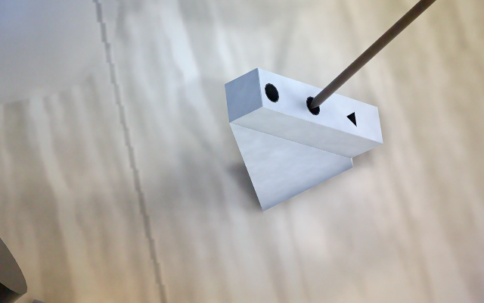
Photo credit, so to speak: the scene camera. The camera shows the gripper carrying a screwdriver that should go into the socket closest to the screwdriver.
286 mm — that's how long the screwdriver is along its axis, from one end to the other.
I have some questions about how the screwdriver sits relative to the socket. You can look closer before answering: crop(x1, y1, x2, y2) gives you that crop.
crop(280, 40, 380, 140)
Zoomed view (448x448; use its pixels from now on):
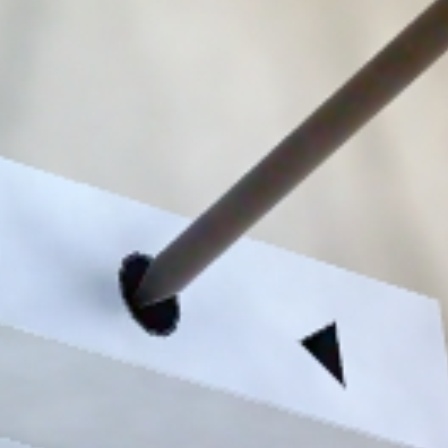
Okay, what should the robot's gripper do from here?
Tilt the screwdriver's rear end 8° down in the image and 25° away from the camera, pivoting on its leading end. Shift the screwdriver 3 mm away from the camera. Then push it straight in.
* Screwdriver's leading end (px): x=137, y=302
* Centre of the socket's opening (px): x=149, y=294
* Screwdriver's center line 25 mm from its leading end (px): x=220, y=227
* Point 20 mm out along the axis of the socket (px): x=278, y=233
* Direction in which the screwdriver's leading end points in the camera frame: [-0.34, 0.32, 0.88]
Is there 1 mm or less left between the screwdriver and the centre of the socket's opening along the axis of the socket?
Yes
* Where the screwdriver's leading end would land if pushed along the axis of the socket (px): x=134, y=303
